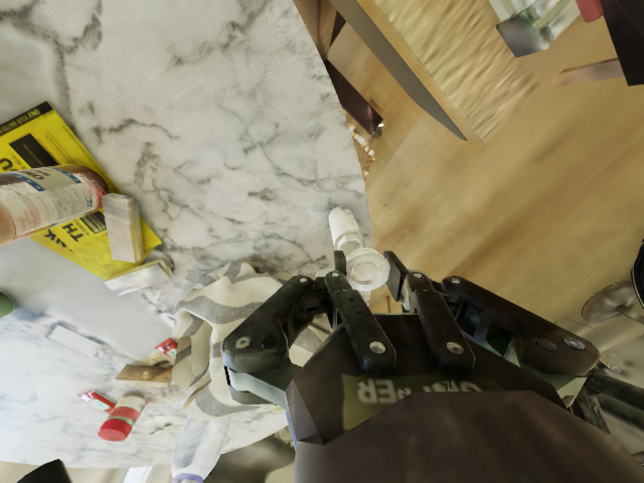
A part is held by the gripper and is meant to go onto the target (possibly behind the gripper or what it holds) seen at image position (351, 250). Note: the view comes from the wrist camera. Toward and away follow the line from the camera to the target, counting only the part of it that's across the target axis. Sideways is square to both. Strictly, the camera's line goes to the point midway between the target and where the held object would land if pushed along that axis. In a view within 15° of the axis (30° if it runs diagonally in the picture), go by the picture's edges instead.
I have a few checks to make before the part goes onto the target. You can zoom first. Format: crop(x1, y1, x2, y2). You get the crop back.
crop(290, 190, 400, 300)
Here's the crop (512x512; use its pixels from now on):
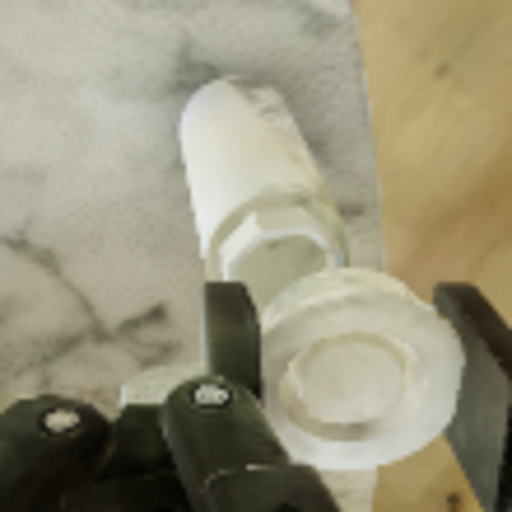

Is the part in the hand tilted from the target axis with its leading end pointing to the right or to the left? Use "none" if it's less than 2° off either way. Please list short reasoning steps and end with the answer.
Leading end at (340, 339)
10 mm back along its center line: (350, 379)
If it were straight, that would be at (354, 374)
The difference has a component of 5.5 px to the left
At about 6.52 px/mm, that's 5.5 / 6.52 = 0.8 mm
Its tail end leans asin(0.8 / 10) = 5° that way, so its leading end points to the right
Final answer: right

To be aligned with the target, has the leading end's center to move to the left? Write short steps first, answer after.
Leading end at (340, 339), target at (285, 282)
Gap along the axis ≈ 21.9 mm
Pushed straight on, it lands at (315, 274)
Its miss has a component of 30.6 px to the right
Scale that way ≈ 5.5 px/mm
Offset = 30.6 / 5.5 = 5.6 mm
Final answer: yes

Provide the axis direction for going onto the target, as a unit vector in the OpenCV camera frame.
[-0.04, -0.45, 0.89]

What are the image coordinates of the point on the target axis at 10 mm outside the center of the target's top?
(295, 310)

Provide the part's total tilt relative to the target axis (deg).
7

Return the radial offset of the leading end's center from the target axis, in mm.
5.6
